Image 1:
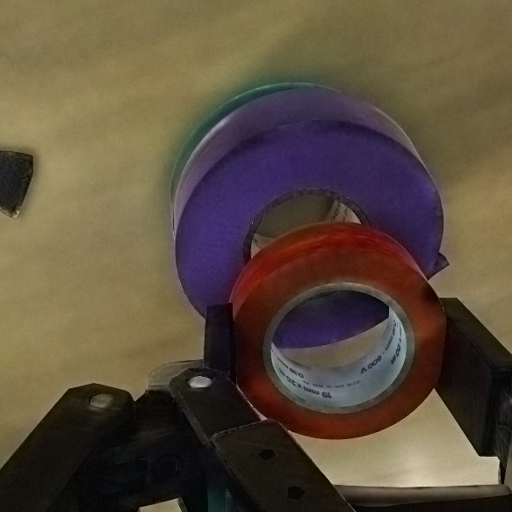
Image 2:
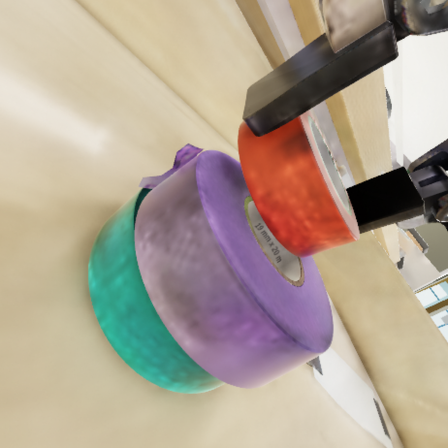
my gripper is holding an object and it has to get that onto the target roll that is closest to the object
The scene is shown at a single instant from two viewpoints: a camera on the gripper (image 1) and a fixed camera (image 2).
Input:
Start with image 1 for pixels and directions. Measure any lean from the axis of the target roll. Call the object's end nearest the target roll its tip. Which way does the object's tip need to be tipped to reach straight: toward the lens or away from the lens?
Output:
Toward the lens, by 13.3°.

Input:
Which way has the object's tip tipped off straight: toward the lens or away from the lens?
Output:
Away from the lens, by 13.3°.

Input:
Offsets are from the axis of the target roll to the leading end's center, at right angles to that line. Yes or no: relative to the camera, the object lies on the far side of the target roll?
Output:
Yes

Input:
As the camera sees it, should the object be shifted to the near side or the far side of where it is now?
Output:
the near side

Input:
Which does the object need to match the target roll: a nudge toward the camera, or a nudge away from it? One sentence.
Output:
It needs a nudge toward the camera.
